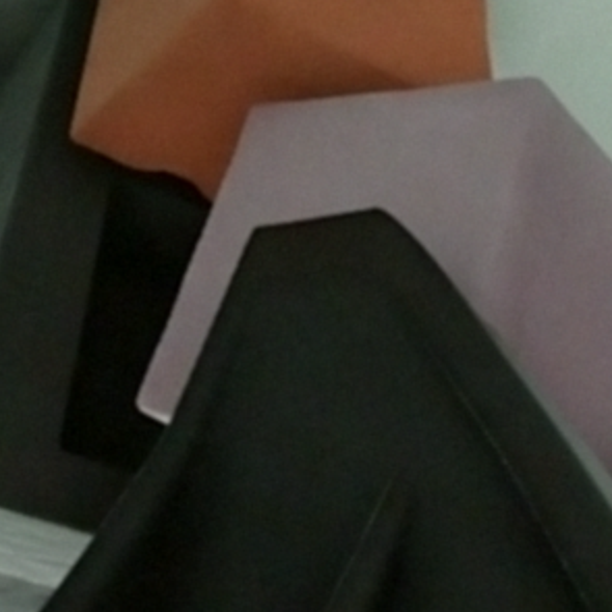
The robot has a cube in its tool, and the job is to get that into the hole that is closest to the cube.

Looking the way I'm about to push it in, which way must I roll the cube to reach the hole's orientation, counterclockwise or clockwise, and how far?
Counterclockwise, 3°.

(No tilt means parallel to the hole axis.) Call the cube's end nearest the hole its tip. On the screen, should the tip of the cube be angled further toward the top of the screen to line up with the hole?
No

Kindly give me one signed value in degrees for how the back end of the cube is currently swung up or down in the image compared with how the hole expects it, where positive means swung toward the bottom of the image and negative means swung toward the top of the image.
+26°

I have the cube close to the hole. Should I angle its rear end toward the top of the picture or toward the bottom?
Top
